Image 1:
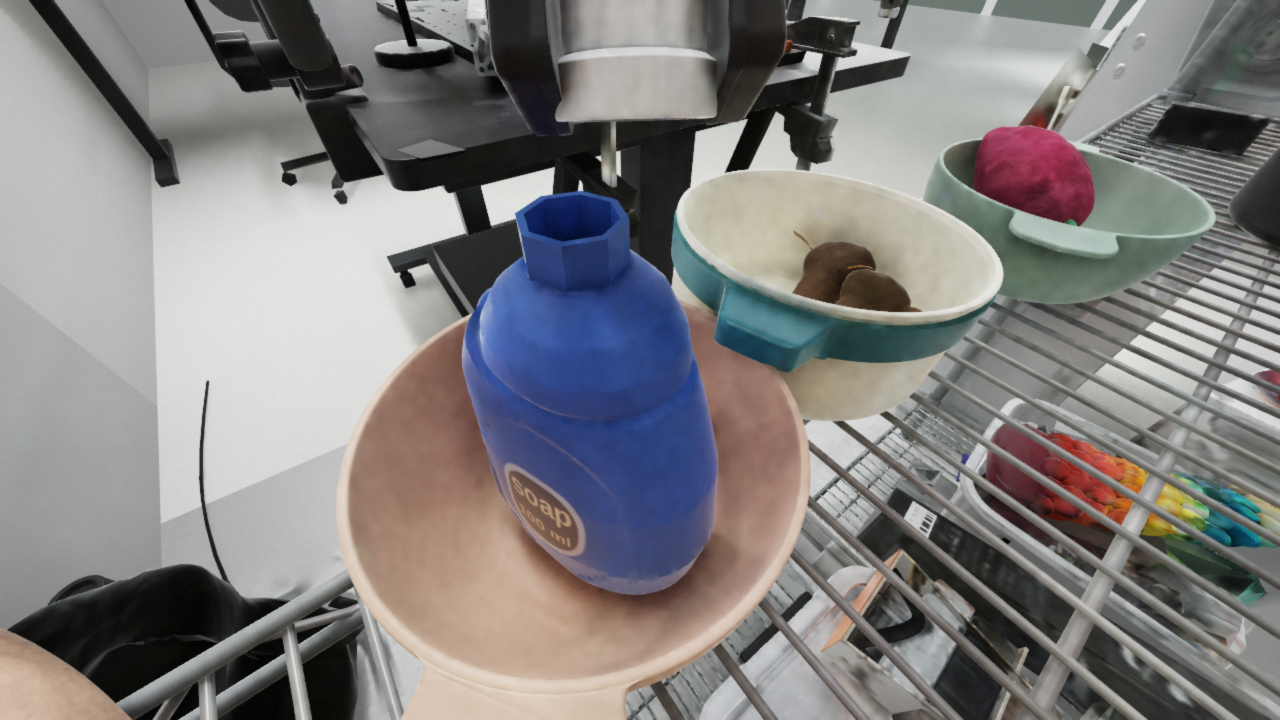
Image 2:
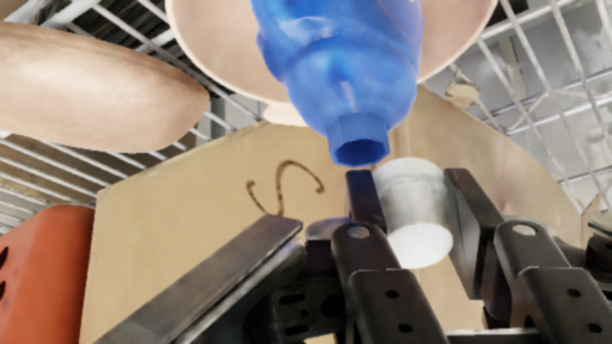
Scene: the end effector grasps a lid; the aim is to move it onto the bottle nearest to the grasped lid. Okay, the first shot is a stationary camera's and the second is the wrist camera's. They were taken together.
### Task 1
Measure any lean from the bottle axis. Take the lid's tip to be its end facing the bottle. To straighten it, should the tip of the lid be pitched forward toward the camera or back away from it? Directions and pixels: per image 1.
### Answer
The tip should be pitched back away from the camera.
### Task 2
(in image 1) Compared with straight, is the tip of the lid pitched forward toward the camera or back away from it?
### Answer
The tip is pitched forward toward the camera.
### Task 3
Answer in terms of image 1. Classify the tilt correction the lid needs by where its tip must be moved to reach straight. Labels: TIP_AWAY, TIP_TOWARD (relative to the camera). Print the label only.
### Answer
TIP_AWAY
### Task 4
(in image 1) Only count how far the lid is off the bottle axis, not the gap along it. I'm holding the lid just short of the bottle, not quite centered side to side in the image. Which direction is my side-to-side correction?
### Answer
Leftward.
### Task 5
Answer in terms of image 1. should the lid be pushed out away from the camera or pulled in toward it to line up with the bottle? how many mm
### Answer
pulled in toward the camera, 2.4 mm
